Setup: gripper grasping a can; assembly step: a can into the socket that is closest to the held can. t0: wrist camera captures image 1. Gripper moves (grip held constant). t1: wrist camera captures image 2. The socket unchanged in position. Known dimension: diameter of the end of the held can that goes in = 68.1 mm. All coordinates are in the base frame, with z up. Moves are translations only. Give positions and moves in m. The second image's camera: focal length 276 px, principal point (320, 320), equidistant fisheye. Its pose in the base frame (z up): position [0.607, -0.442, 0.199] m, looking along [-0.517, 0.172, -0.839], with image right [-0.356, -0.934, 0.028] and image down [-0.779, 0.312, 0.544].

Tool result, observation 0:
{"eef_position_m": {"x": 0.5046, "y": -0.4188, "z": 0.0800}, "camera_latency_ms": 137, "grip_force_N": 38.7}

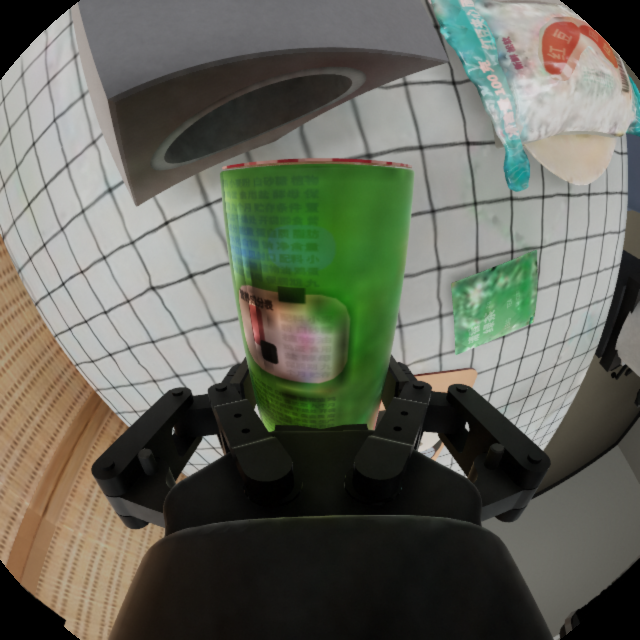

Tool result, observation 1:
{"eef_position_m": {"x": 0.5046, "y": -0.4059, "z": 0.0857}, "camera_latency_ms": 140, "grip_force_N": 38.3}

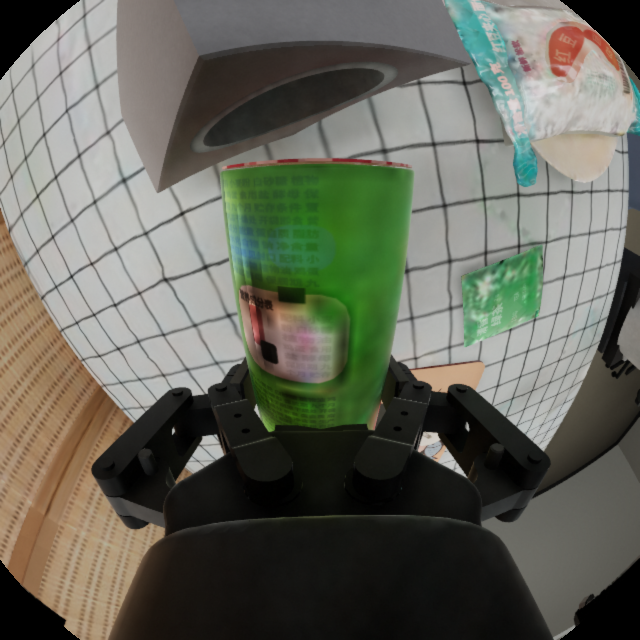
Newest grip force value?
38.3 N
